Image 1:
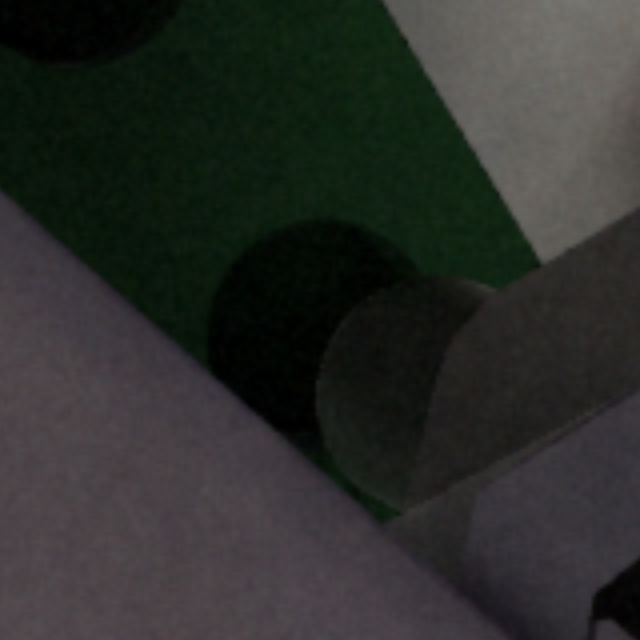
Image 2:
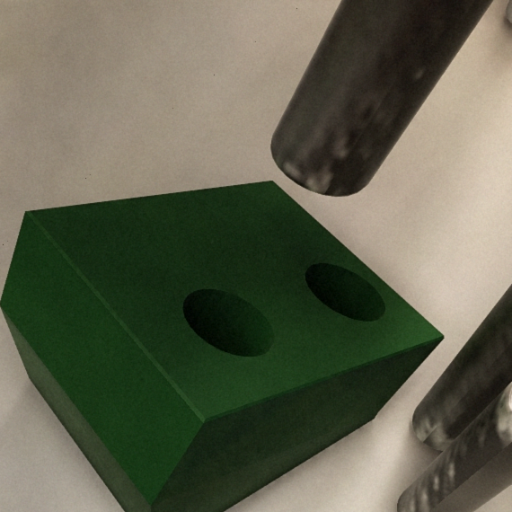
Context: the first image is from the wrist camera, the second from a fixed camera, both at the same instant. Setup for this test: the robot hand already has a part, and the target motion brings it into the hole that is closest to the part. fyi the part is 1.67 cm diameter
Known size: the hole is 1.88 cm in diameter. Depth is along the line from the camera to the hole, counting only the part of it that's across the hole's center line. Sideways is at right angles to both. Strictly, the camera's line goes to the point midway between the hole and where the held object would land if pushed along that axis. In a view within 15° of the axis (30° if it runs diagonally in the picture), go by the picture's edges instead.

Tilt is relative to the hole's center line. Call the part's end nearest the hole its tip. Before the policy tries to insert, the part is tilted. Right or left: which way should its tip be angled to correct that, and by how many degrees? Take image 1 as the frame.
Right, 9 degrees
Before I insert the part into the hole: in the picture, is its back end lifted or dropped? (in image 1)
Dropped
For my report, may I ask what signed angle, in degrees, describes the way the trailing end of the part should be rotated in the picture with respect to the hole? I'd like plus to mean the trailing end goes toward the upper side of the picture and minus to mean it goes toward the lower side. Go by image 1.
+5°
